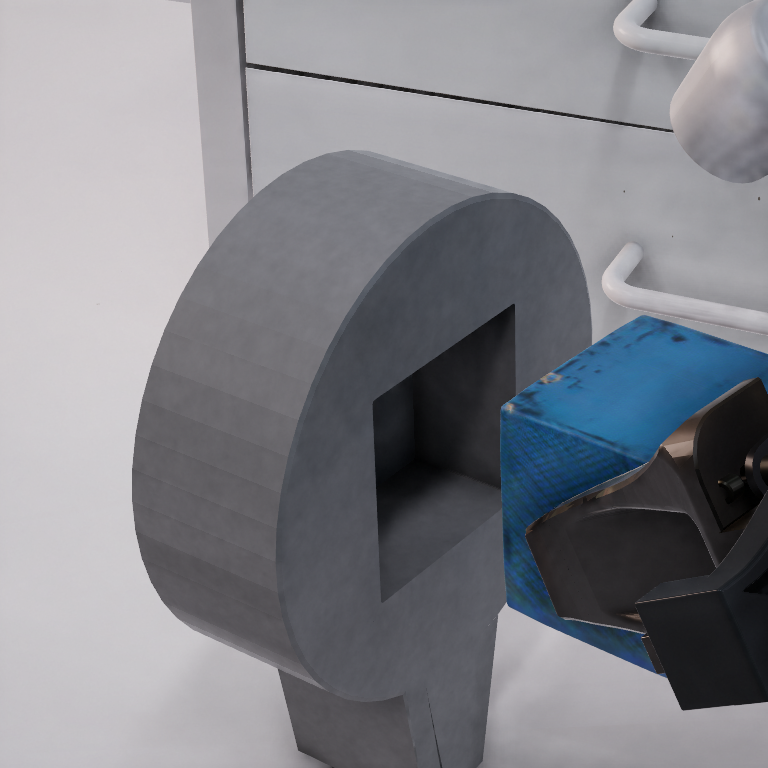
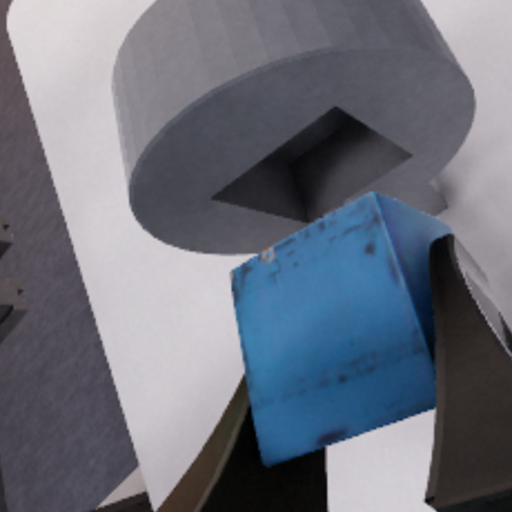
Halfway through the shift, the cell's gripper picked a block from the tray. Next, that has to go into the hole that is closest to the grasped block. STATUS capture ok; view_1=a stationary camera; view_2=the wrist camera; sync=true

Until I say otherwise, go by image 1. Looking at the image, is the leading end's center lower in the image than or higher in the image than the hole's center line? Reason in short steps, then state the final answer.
Leading end at [573, 458], hole at [448, 452]
Gap along the axis ≈ 30.2 mm
Pushed straight in, it lands at [459, 417]
Its miss has a component of 36.4 px toward the top of the picture
Scale that way ≈ 4.52 px/mm
Offset = 36.4 / 4.52 = 8.1 mm
=> Higher
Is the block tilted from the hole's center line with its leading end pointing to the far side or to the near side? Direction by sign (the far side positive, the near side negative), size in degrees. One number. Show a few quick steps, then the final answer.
Leading end at [573, 458]
10 mm back along its center line: [611, 472]
If it were straight, that would be at [612, 472]
The difference has a component of 1.4 px to the near side
At about 2.13 px/mm, that's 1.4 / 2.13 = 0.7 mm
Its rear end leans asin(0.7 / 10) = 4° that way, so its leading end points to the far side
=> 4
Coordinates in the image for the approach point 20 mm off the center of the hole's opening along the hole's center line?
[523, 479]
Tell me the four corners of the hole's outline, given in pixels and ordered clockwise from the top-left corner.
[372, 401], [515, 302], [516, 496], [381, 604]
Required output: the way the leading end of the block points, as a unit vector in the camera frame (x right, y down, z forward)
[-0.75, -0.29, 0.59]
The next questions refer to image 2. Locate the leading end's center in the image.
[347, 245]
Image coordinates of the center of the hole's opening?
[320, 175]
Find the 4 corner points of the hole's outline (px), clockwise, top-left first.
[209, 198], [335, 105], [414, 155], [309, 223]
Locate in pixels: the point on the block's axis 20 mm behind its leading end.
[366, 309]
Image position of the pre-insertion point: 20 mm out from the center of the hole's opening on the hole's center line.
[338, 225]
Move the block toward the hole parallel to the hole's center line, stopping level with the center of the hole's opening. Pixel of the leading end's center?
[316, 163]
